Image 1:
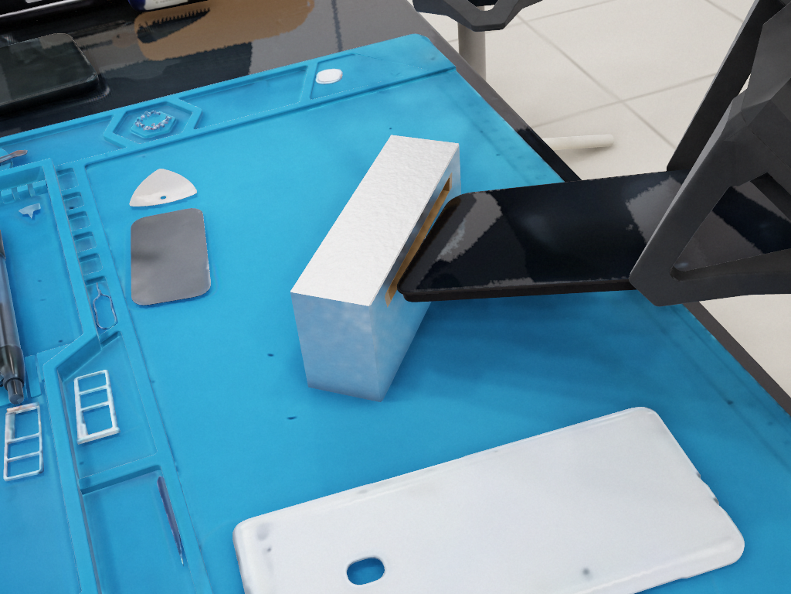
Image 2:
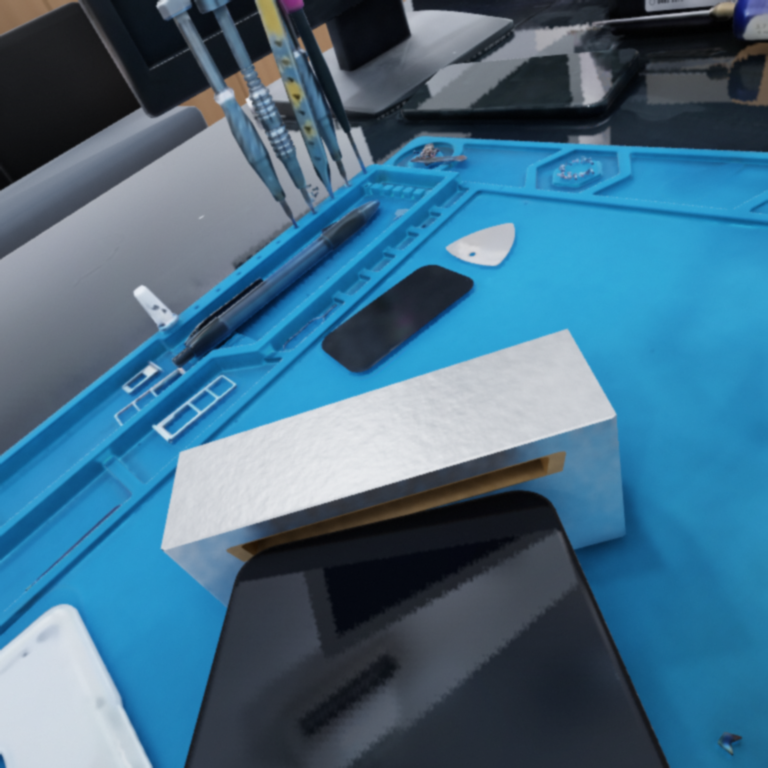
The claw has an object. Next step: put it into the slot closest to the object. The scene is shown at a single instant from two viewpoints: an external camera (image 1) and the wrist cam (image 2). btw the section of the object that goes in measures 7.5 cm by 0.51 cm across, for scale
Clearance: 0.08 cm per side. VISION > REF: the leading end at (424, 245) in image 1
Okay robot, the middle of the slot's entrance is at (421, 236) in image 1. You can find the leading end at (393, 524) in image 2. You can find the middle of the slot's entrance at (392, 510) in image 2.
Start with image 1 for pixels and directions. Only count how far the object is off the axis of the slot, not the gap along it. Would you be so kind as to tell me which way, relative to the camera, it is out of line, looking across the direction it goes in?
Away from the camera
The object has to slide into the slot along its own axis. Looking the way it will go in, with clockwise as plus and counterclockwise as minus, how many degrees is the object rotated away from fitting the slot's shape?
+4°
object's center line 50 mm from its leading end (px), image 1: (541, 236)
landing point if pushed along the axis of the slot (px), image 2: (392, 519)
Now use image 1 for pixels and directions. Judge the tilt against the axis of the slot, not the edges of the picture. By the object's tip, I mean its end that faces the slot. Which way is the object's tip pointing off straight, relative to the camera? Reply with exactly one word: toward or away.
away
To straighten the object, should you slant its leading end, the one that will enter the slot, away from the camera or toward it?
toward
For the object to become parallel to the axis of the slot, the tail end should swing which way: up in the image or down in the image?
down
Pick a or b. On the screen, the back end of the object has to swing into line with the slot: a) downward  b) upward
a
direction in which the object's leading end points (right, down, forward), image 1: [-0.88, 0.04, 0.47]
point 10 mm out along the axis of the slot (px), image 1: (444, 239)
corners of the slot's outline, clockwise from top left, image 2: (243, 544), (548, 455), (552, 473), (255, 558)
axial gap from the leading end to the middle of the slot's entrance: 1.4 mm
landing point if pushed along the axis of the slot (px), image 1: (420, 244)
